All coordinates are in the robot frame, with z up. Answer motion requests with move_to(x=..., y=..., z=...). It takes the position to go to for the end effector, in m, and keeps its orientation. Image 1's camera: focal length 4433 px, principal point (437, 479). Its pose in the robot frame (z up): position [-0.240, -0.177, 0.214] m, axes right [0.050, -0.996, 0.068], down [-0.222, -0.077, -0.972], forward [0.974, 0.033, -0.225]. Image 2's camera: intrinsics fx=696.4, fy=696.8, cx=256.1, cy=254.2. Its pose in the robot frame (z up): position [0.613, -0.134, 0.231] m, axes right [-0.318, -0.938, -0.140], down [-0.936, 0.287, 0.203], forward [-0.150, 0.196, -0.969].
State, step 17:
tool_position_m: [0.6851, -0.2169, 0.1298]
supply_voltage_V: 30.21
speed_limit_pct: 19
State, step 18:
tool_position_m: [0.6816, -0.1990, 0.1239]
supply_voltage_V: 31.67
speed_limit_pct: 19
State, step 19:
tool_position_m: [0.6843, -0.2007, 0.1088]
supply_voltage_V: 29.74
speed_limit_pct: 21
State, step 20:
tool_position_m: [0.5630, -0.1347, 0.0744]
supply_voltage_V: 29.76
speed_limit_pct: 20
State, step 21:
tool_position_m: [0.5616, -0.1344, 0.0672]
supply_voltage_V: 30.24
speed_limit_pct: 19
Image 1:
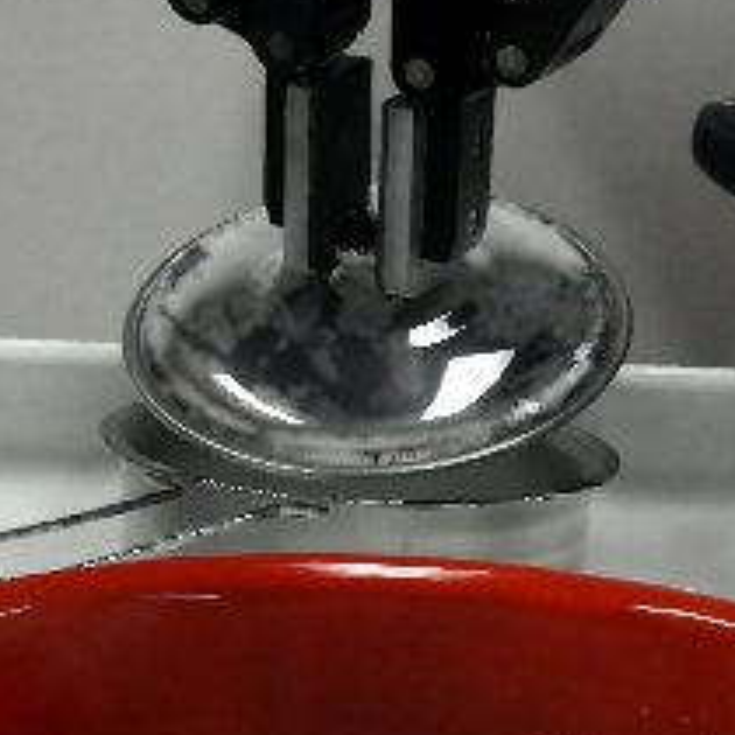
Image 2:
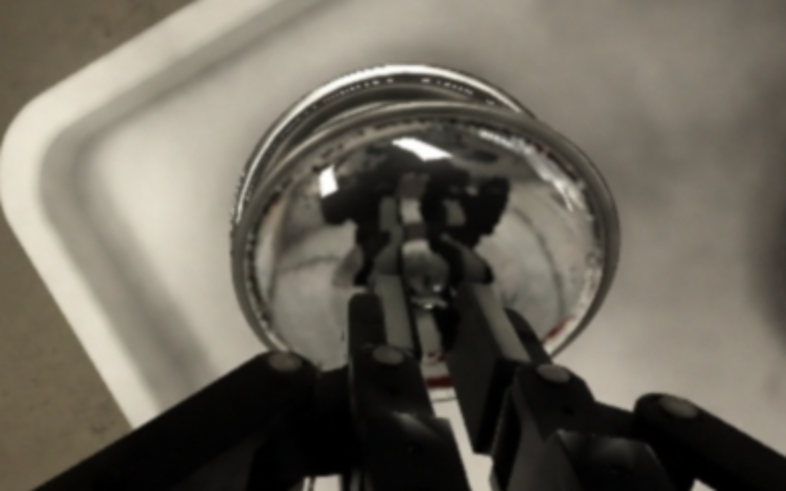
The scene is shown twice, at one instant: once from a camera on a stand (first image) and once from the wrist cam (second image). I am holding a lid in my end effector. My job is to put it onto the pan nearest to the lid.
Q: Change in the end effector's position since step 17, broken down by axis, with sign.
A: [-0.1235, 0.0825, -0.0626]
